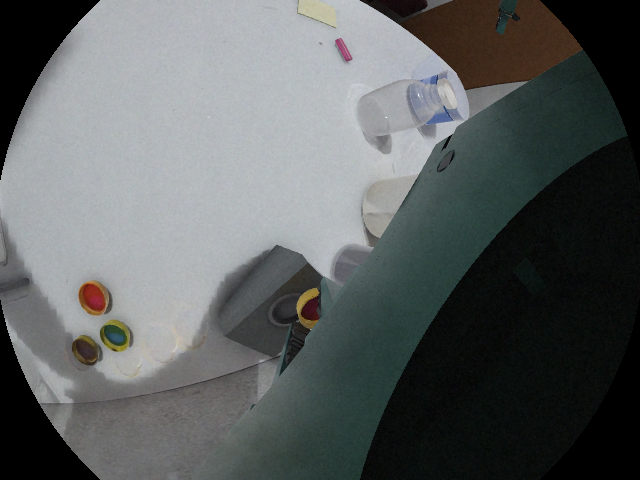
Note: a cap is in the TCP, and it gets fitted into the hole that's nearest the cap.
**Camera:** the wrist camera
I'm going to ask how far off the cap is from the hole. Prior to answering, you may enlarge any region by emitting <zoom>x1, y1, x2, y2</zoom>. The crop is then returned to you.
<zoom>230, 200, 380, 350</zoom>
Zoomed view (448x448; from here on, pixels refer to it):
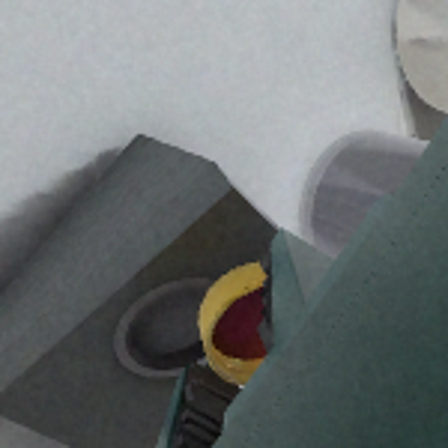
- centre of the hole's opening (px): (179, 330)
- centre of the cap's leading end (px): (253, 309)
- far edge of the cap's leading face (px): (273, 348)
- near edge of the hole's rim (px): (157, 296)
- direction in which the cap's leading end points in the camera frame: [-0.33, -0.28, 0.90]
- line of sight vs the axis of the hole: 48°
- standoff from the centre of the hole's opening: 18 mm
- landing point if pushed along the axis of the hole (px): (221, 260)
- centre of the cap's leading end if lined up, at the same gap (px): (206, 382)

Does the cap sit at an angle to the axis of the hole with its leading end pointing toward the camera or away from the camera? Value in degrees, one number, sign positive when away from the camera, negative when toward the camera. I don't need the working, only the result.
11

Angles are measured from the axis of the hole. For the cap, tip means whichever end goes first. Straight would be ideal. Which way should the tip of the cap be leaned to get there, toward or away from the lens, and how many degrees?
Toward the lens, 11°

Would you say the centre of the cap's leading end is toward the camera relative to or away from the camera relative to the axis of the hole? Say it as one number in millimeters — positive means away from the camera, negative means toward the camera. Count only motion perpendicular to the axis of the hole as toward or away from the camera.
-14

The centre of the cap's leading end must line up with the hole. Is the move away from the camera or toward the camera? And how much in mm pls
away, 14 mm
